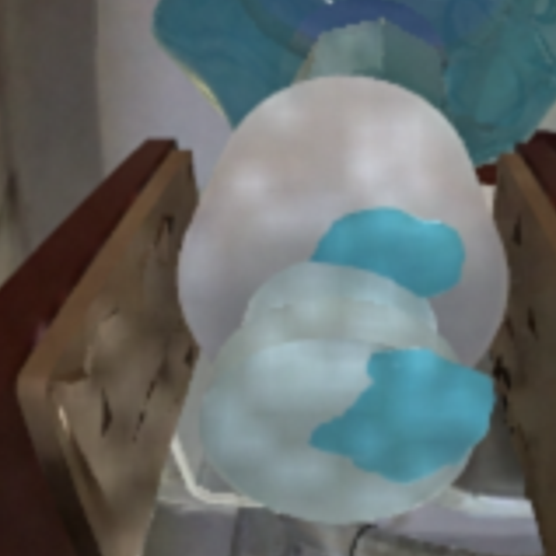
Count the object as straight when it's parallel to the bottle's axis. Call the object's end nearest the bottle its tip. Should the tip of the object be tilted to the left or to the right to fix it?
The tip should be tilted to the right.

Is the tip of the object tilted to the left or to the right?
The tip is tilted to the left.

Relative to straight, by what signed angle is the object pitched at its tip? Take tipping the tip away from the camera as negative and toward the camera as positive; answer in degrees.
-7°

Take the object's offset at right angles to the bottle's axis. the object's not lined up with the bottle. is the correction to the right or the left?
to the right

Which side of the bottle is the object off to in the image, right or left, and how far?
Left, 2 mm
